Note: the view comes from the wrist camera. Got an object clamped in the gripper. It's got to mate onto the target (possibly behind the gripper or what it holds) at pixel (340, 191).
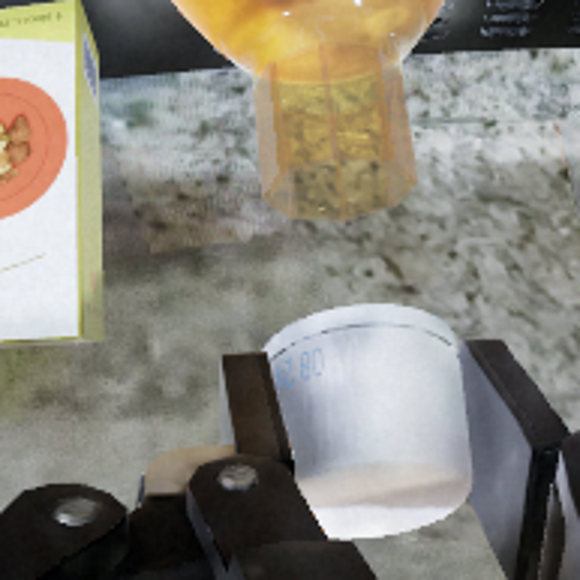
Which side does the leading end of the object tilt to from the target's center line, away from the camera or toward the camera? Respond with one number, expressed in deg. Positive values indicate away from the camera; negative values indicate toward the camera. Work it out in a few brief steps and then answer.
If it were straight, the object would be seen about 73° from end-on
It's seen about 61° from end-on
Its rear end leans 73 - 61 = 12° toward the camera, so its leading end points away from the camera
So: 12

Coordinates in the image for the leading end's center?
(358, 357)

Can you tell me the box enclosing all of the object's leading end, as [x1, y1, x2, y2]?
[259, 304, 456, 403]

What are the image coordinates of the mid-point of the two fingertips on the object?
(355, 407)

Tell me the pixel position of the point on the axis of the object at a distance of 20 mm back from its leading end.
(370, 477)

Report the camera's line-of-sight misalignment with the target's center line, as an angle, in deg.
65 degrees

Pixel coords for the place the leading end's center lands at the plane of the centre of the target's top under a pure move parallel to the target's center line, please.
(338, 188)

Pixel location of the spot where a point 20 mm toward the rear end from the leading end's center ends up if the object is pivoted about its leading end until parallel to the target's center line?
(371, 485)
